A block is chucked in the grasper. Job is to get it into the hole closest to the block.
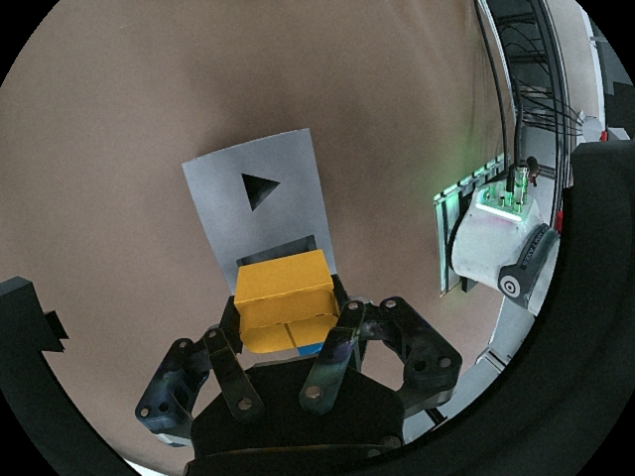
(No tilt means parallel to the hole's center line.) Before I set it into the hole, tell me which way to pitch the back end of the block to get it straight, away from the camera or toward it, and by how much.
Toward the camera by 5.6°

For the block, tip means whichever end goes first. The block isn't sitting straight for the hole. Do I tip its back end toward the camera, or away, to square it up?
Toward

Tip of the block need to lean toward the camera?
No

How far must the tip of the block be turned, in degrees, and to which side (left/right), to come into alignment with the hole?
12.1 degrees, left

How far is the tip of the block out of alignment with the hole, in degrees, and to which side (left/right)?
12.1 degrees, right

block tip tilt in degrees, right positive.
12.1
